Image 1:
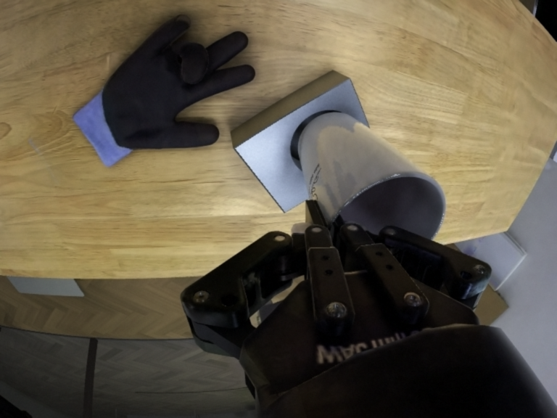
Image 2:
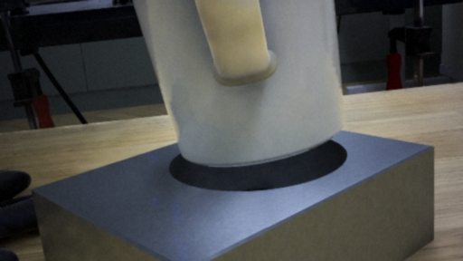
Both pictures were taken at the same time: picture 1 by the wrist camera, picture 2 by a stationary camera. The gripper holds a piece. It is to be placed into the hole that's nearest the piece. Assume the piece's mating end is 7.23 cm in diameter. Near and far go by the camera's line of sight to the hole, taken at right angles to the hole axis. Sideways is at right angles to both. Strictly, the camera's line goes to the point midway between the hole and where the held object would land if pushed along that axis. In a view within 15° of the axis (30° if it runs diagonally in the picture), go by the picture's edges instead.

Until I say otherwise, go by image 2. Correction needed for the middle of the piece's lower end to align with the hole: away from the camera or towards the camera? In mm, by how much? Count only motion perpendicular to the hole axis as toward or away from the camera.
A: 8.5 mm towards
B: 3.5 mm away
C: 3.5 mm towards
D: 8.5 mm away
C
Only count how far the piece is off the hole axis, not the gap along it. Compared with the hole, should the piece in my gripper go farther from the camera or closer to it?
It should go closer to the camera.
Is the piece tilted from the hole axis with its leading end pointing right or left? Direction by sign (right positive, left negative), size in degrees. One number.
6
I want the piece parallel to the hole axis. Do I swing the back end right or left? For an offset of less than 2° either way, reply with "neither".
Right
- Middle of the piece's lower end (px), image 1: (332, 144)
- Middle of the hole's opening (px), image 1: (325, 144)
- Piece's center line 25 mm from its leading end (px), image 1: (339, 156)
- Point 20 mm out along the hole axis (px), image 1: (333, 153)
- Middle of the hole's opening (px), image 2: (257, 157)
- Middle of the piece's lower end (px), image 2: (262, 138)
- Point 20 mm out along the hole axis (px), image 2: (253, 110)
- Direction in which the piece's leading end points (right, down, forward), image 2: [0.20, 0.95, 0.25]
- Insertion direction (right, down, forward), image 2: [0.09, 0.96, 0.27]
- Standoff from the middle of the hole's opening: 6.9 mm
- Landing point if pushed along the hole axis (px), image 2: (263, 154)
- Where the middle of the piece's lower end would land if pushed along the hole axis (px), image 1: (329, 141)
